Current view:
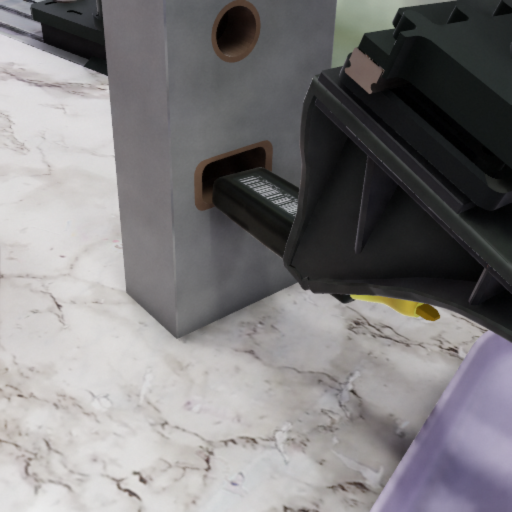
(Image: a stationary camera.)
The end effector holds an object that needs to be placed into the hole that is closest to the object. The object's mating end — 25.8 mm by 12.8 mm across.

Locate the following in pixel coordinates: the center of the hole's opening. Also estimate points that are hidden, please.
(234, 175)
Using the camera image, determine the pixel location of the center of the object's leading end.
(236, 184)
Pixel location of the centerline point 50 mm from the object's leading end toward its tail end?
(324, 243)
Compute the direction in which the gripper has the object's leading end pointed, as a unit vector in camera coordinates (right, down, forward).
[-0.61, -0.46, 0.65]
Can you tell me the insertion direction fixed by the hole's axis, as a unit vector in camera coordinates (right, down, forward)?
[-0.63, -0.45, 0.64]
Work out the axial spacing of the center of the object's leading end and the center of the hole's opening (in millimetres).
1.6 mm
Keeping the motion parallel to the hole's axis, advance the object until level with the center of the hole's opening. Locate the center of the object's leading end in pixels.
(233, 183)
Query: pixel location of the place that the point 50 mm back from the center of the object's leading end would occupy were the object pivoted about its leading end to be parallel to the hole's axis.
(327, 241)
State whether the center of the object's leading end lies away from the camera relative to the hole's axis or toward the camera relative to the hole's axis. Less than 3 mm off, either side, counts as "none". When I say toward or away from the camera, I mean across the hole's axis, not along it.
none
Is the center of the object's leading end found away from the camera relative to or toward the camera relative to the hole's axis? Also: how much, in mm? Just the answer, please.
away, 1.9 mm
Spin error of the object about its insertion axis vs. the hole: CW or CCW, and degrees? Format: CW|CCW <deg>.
CW 4
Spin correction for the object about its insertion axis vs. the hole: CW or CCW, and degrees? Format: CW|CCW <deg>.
CCW 4
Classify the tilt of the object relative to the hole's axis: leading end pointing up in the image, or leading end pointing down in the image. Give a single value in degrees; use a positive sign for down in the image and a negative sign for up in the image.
-1
